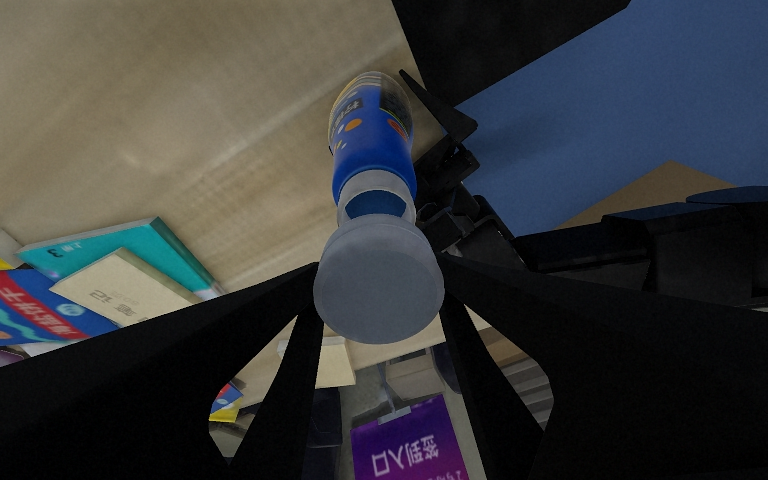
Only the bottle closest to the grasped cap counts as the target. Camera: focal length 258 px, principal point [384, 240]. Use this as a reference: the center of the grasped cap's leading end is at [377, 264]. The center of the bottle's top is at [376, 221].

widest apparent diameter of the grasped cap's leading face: 111 px
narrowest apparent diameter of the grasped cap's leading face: 94 px

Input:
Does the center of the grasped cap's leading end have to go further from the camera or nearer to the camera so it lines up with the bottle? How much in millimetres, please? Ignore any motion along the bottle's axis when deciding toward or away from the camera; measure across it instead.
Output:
3.2 mm nearer

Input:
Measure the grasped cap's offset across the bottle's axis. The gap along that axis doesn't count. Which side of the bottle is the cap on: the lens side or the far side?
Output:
the far side

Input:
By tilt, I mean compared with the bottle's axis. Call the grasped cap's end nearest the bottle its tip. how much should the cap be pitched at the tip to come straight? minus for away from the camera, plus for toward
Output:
+11°
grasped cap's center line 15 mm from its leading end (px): [379, 289]
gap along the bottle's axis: 24.1 mm
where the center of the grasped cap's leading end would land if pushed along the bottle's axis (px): [375, 227]
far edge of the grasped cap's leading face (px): [380, 307]
